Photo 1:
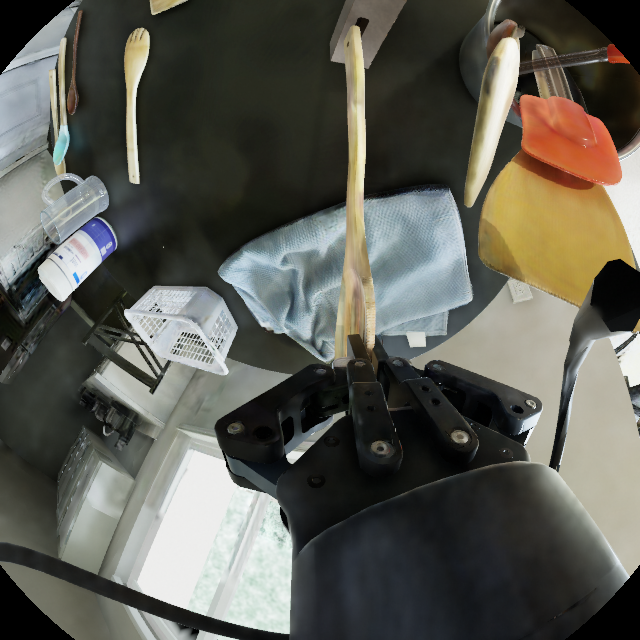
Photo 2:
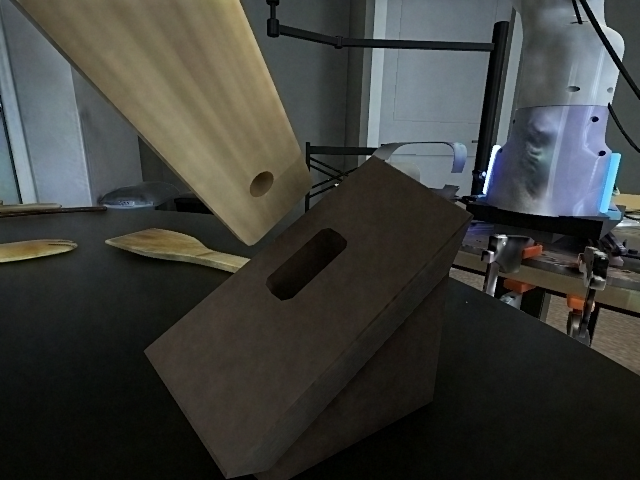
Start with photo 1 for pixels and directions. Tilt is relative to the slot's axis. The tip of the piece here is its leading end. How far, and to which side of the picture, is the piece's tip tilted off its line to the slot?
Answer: 3° to the right

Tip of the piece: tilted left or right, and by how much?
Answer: Right by 3°

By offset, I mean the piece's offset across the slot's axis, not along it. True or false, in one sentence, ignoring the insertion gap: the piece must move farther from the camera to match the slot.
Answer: True, it must move farther from the camera.

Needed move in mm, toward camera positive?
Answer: -5 mm

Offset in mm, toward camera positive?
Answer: 5 mm

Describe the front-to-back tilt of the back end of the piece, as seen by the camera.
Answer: Leaning away from the camera

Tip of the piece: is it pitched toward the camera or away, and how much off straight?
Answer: Toward, 9°

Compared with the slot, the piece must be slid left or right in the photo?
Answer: Right

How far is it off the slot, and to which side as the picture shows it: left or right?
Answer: 7 mm to the left

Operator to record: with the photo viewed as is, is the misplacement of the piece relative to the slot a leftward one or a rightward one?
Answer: Leftward
